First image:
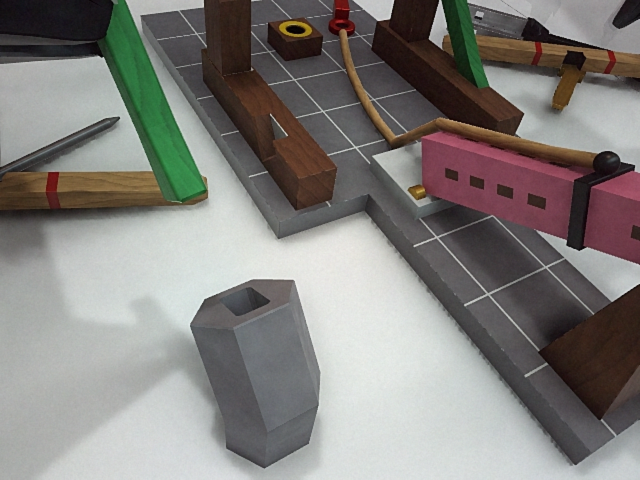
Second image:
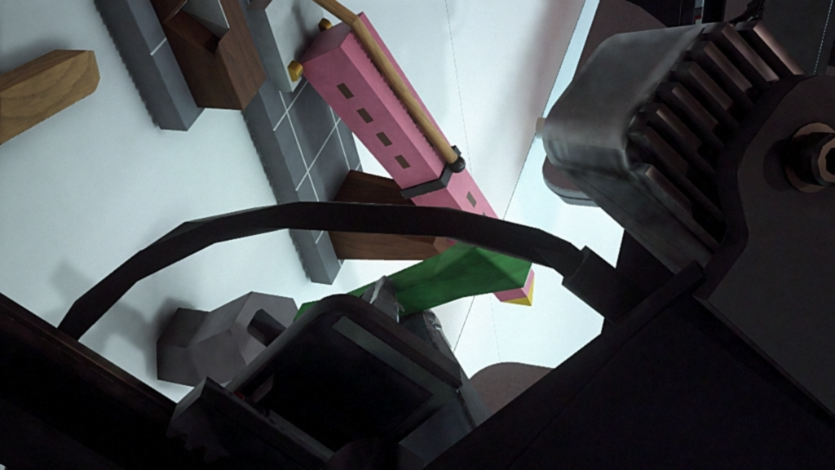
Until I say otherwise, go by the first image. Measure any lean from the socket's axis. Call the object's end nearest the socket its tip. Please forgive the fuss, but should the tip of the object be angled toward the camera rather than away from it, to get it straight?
No
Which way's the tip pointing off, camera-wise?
Toward the camera.
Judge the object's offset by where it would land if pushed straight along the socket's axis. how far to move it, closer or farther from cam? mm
farther, 1 mm
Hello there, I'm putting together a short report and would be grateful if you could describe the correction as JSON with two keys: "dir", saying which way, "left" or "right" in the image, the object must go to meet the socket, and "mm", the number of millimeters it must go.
{"dir": "right", "mm": 6}
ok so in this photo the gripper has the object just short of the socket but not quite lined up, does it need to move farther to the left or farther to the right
farther to the right
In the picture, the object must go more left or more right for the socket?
More right
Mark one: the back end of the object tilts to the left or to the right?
left
